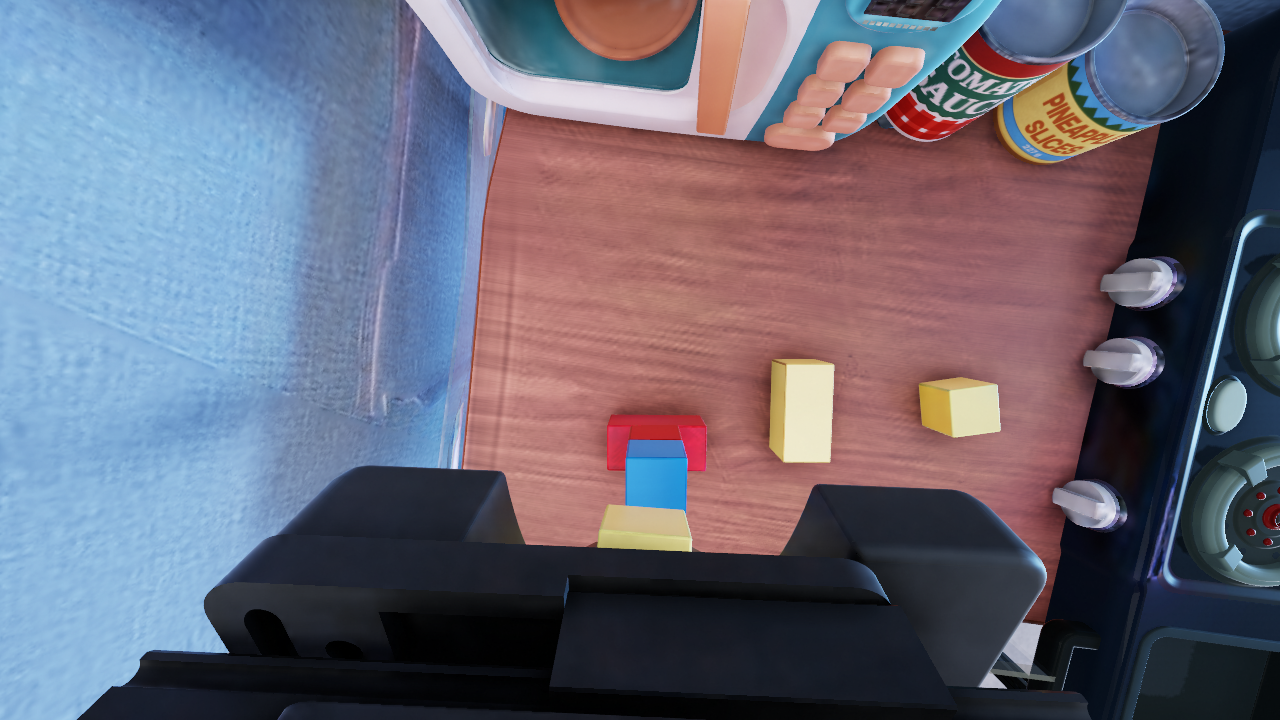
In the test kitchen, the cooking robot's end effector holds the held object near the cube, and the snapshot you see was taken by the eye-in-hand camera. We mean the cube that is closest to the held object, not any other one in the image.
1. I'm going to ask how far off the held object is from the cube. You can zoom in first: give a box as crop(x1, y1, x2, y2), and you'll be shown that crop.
crop(580, 420, 760, 600)
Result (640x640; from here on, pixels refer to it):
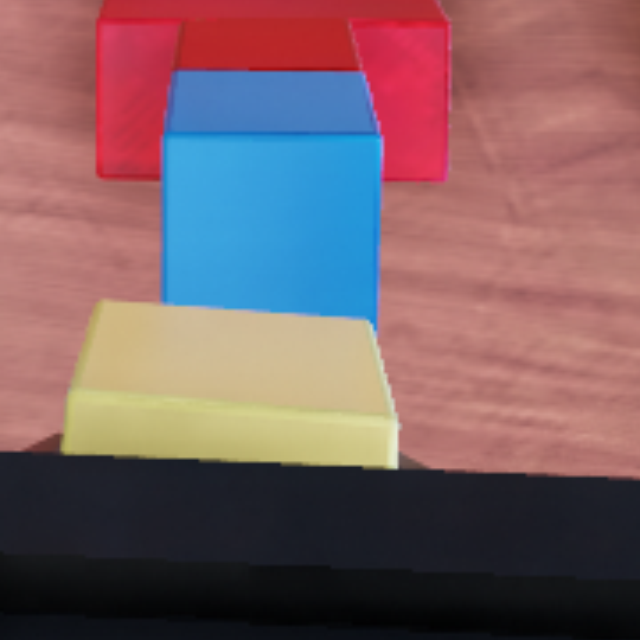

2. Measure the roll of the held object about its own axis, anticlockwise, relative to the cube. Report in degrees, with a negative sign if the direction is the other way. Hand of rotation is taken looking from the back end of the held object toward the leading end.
-3

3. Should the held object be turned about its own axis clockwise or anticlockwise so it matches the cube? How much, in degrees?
anticlockwise, 3 degrees
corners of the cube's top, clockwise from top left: (160, 130), (384, 134), (379, 346), (158, 343)
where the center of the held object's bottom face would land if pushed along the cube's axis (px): (224, 296)

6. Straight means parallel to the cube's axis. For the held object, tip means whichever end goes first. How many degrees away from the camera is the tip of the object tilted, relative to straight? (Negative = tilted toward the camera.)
9°

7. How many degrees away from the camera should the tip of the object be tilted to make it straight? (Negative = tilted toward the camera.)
-9°
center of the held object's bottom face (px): (222, 442)
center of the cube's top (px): (270, 239)
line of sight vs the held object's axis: 21 degrees

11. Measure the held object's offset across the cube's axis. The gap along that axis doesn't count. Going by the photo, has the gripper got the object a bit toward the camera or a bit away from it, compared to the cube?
A bit away from the camera, 7.7 mm.

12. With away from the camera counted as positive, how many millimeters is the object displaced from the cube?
7.7 mm

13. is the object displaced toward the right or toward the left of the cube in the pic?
toward the left

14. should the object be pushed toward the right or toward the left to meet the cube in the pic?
toward the right
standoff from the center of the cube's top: 35.9 mm
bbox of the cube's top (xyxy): [158, 130, 384, 346]
